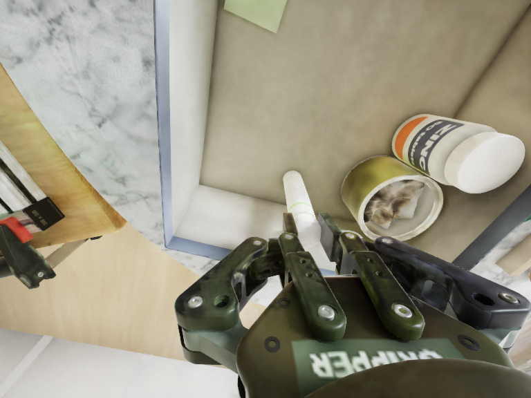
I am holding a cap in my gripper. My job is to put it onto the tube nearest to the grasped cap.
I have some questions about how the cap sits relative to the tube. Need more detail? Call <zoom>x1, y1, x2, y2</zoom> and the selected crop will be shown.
<zoom>260, 160, 360, 260</zoom>
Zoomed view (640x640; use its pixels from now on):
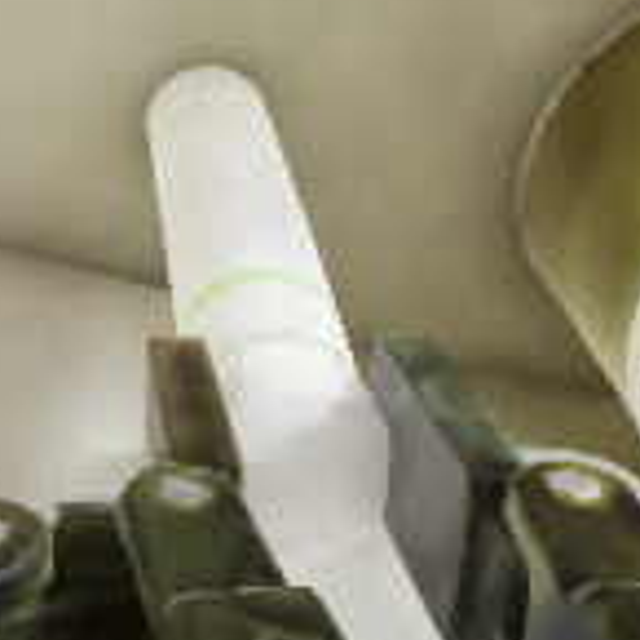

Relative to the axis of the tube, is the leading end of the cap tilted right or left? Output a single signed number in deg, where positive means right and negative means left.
-3

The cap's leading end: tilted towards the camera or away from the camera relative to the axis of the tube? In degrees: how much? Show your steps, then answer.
Leading end at x=278, y=429
10 mm back along its center line: x=291, y=461
If it were straight, that would be at x=290, y=478
The difference has a component of 14.5 px towards the camera
At about 6.44 px/mm, that's 14.5 / 6.44 = 2.3 mm
Its tail end leans asin(2.3 / 10) = 13° that way, so its leading end points away from the camera
Answer: Away, 13 degrees

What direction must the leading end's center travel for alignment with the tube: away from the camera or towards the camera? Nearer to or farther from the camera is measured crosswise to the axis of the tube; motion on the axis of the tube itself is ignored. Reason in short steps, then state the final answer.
Leading end at x=278, y=429, tube at x=273, y=397
Gap along the axis ≈ 10.6 mm
Pushed straight on, it lands at x=266, y=382
Its miss has a component of 16.8 px towards the camera
Scale that way ≈ 5.98 px/mm
Offset = 16.8 / 5.98 = 2.8 mm
Answer: Away

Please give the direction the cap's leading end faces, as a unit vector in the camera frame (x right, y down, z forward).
[0.01, -0.27, 0.96]

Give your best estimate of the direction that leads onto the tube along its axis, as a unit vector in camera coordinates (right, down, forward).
[0.01, -0.48, 0.87]

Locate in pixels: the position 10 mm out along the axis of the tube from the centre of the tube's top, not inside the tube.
x=284, y=442

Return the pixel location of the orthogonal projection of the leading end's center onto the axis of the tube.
x=285, y=445
